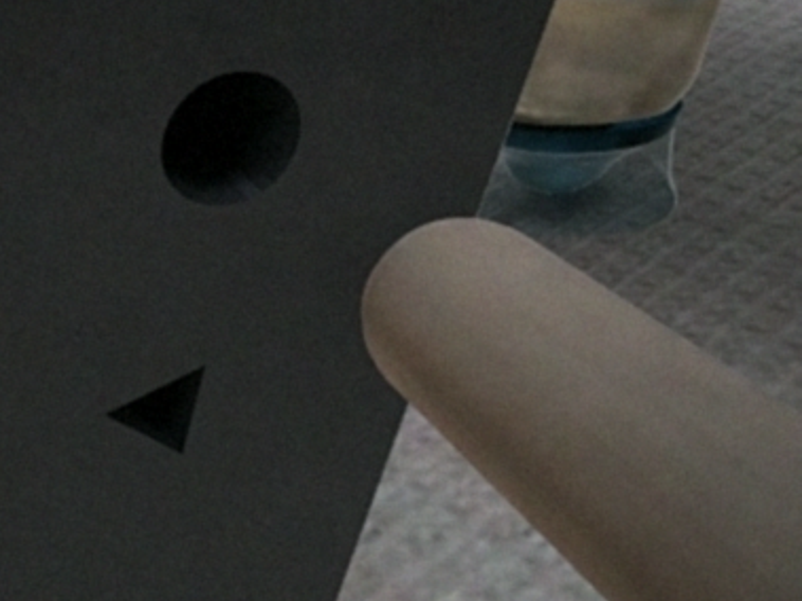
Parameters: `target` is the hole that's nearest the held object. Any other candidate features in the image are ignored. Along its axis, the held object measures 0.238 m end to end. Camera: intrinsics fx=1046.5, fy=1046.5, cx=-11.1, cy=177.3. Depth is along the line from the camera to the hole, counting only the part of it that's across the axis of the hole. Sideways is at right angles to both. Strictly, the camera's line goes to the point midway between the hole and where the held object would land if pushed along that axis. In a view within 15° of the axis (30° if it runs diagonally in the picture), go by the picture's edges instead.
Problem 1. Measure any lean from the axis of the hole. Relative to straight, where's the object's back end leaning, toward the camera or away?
It's leaning toward the camera.
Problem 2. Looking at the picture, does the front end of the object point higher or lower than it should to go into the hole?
lower
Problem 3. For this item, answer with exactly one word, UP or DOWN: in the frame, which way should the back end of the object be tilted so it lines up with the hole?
DOWN
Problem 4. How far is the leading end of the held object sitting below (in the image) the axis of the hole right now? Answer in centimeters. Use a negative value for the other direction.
-0.20
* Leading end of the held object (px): (421, 281)
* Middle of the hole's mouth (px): (231, 140)
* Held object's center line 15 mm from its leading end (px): (553, 385)
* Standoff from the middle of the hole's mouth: 3.24 cm
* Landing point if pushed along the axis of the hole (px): (244, 126)
